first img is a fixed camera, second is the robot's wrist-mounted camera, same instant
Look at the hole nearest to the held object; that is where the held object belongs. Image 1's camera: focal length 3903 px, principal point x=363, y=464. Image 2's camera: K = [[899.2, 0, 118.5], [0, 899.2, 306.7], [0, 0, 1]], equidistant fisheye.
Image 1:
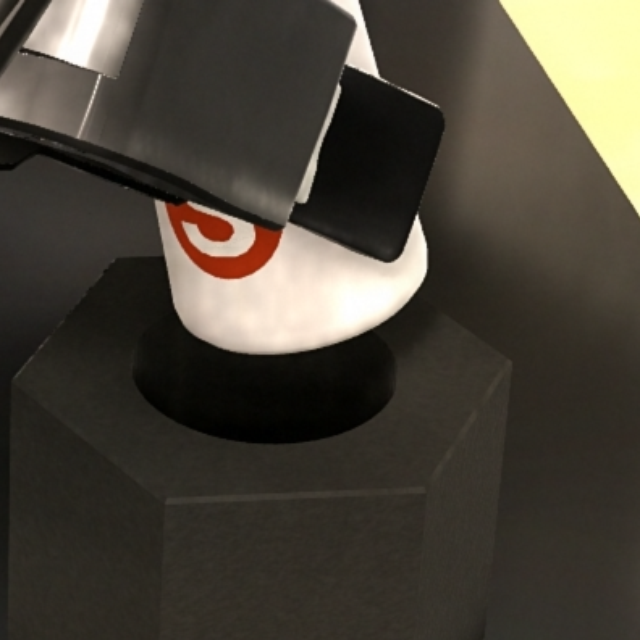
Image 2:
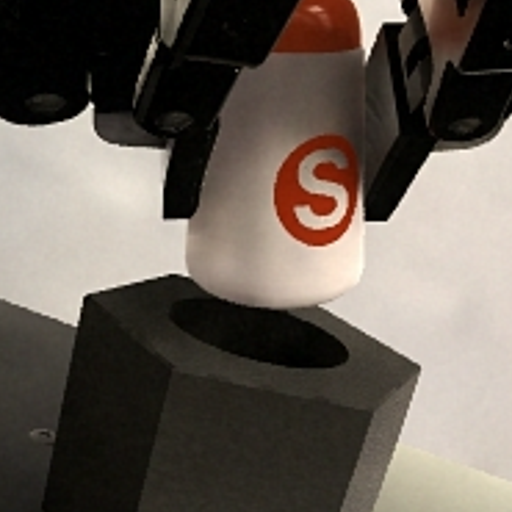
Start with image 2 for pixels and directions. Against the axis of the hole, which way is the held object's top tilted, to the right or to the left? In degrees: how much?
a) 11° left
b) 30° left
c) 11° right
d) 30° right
a
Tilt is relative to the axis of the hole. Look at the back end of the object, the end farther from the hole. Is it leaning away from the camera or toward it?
Toward it
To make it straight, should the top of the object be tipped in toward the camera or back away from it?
It should be tipped 11 degrees back away from the camera.
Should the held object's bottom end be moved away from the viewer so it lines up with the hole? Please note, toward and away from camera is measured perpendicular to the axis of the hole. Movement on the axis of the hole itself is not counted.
No
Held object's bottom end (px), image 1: x=305, y=298
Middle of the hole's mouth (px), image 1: x=264, y=367
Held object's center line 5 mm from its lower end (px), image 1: x=298, y=266
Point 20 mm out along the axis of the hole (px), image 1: x=271, y=242
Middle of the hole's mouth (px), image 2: x=258, y=330
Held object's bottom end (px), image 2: x=273, y=276
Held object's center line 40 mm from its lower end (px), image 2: x=280, y=73
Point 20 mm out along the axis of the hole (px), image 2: x=284, y=231
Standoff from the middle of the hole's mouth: 9.7 mm
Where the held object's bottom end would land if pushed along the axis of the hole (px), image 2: x=261, y=322
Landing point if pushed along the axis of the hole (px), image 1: x=301, y=358
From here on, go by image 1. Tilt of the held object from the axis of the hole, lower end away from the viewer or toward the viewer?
Toward
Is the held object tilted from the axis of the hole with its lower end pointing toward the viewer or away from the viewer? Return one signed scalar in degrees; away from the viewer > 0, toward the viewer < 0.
-4
